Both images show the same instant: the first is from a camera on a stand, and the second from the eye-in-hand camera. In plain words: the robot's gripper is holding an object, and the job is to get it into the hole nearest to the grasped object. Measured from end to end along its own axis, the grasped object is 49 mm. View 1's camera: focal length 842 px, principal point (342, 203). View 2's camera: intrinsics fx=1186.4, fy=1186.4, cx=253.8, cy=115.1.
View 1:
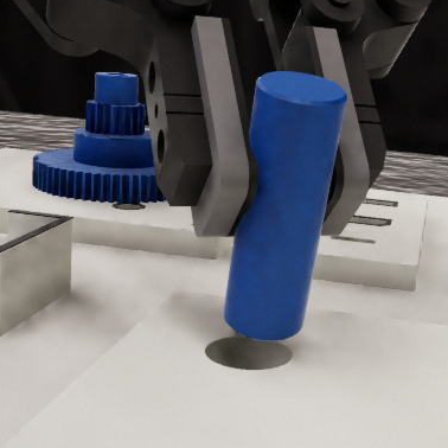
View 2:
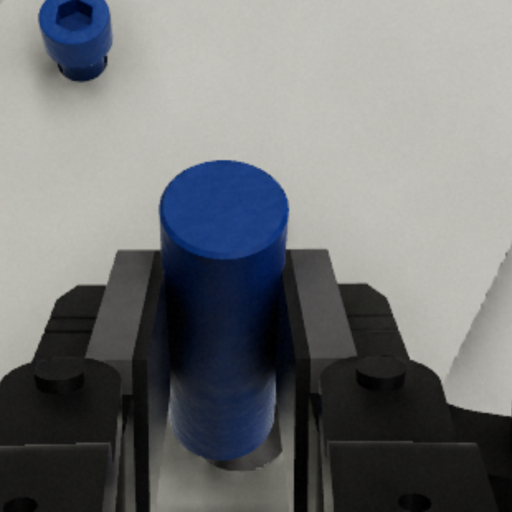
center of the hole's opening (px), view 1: (249, 351)
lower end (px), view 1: (263, 319)
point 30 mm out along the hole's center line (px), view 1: (260, 201)
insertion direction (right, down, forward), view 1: [-0.09, 0.98, 0.20]
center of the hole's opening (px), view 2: (239, 415)
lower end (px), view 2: (221, 414)
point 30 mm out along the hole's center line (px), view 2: (243, 352)
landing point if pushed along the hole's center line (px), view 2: (221, 425)
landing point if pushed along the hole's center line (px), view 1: (261, 347)

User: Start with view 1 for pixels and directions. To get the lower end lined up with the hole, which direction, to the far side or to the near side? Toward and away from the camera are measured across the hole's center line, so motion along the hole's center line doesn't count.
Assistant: near side

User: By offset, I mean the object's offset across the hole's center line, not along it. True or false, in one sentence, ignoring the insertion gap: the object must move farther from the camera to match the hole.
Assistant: False, it must not move farther from the camera.

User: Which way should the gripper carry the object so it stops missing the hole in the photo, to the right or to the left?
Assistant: It should carry it to the left.

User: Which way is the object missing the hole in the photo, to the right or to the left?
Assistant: It's missing it to the right.

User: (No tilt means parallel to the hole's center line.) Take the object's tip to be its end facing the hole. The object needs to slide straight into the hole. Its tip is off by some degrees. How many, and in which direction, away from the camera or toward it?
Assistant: 14 degrees, away from the camera.

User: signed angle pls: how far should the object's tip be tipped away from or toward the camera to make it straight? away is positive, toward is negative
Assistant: -14°

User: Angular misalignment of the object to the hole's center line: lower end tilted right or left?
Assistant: left

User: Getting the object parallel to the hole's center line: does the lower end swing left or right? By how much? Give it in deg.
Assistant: right, 4 deg

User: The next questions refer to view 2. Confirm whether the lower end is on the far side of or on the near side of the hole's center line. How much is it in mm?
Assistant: near side, 1.5 mm

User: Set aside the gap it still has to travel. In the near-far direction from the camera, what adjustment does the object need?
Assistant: Move it farther from the camera.

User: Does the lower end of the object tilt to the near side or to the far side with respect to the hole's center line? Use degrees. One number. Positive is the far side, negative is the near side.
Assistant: -15
